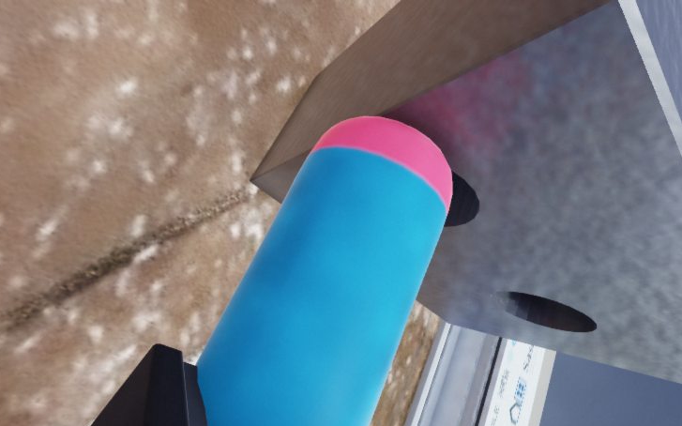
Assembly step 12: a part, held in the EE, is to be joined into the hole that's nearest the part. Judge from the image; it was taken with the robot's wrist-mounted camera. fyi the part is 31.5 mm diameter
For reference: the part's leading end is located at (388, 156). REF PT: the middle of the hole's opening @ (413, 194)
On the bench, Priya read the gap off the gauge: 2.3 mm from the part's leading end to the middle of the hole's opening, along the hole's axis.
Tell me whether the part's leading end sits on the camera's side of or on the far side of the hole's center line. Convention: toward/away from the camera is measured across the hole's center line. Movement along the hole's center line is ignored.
camera's side

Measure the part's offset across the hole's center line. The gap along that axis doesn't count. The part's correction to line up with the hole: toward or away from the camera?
Away

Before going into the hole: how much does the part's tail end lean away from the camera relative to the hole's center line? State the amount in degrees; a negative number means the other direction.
1

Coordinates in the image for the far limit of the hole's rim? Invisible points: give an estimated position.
(400, 217)

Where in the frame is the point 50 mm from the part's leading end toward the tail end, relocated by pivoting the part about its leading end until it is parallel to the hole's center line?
(281, 379)

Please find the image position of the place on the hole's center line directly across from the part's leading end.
(410, 201)

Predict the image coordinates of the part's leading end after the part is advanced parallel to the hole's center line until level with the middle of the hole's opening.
(392, 149)
